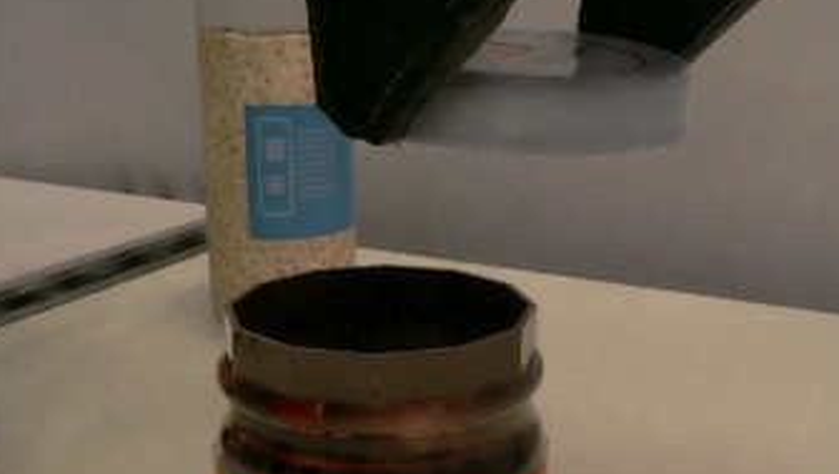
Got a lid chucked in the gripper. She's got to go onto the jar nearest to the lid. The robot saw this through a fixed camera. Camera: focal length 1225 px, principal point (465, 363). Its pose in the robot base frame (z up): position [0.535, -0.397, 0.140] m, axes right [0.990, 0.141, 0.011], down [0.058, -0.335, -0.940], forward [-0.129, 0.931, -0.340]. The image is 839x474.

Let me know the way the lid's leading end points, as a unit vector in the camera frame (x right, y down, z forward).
[-0.07, 0.92, 0.38]
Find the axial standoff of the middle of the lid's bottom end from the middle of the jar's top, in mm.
32.9
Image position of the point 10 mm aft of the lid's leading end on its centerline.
(512, 56)
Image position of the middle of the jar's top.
(381, 304)
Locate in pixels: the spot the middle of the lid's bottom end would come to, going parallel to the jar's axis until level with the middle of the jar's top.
(503, 297)
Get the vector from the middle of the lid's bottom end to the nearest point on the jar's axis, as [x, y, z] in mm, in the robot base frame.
[-21.1, -8.2, 0.0]
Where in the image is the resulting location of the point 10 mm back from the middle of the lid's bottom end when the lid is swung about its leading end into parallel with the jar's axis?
(508, 55)
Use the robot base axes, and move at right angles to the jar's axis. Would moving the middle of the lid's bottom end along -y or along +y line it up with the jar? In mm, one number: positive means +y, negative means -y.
-8.2
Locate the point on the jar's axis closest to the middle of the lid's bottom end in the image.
(378, 118)
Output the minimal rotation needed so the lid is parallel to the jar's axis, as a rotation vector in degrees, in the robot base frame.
[-2, -3, 0]
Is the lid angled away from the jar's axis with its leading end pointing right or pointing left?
left
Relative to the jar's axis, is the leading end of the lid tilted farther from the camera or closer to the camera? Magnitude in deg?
3 degrees farther
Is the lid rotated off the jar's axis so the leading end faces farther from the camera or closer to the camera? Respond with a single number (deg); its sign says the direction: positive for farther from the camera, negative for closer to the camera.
3
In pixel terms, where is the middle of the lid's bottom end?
(507, 115)
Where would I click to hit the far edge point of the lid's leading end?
(500, 83)
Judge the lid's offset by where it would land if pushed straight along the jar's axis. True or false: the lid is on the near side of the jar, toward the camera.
False
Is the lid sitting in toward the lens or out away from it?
out
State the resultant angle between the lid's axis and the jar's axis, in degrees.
4
